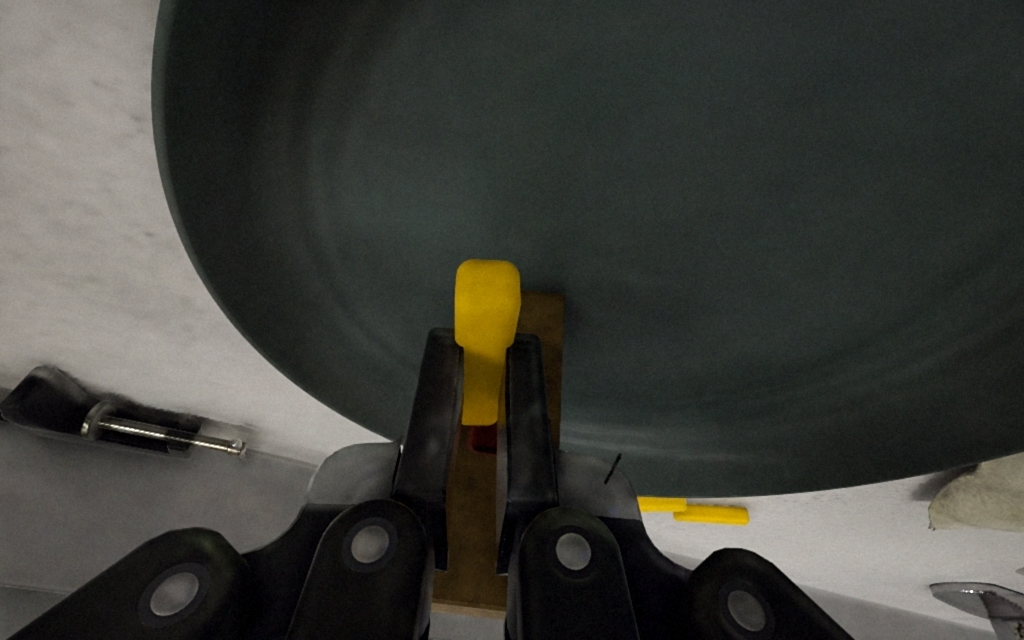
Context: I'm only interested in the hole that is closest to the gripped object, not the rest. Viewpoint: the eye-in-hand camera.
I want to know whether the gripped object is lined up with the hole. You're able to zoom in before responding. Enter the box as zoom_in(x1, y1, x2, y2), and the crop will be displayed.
zoom_in(340, 280, 540, 480)
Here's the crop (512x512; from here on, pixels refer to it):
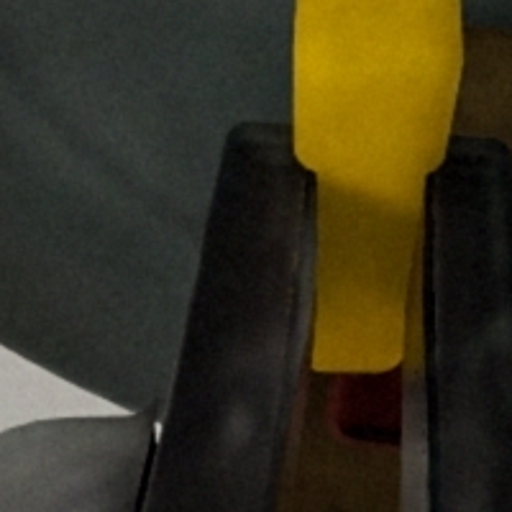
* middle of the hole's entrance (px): [390, 389]
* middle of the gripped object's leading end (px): [350, 327]
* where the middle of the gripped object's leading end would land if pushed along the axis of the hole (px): [347, 369]
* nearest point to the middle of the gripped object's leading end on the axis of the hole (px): [397, 348]
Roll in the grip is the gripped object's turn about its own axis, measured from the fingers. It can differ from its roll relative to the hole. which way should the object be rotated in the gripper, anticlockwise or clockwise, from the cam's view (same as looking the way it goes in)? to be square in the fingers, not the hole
clockwise
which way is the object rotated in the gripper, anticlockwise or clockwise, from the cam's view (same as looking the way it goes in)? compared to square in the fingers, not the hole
anticlockwise
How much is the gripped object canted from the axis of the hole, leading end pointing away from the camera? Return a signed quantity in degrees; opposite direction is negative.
1
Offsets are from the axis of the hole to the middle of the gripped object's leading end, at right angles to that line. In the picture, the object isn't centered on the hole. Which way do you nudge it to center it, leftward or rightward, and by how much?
Rightward, 4.9 mm
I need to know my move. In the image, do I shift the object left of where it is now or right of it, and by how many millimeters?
Right of it, 4.9 mm
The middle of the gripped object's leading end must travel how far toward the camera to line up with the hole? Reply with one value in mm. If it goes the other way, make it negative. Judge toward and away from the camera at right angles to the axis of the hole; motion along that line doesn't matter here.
1.7
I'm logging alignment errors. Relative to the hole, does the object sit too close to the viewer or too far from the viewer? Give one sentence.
It sits too far from the viewer.
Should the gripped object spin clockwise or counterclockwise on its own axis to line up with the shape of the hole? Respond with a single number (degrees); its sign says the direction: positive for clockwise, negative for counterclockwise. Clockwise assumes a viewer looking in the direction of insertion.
7
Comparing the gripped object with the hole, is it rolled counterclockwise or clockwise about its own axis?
counterclockwise
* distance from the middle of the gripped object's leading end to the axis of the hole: 5.1 mm
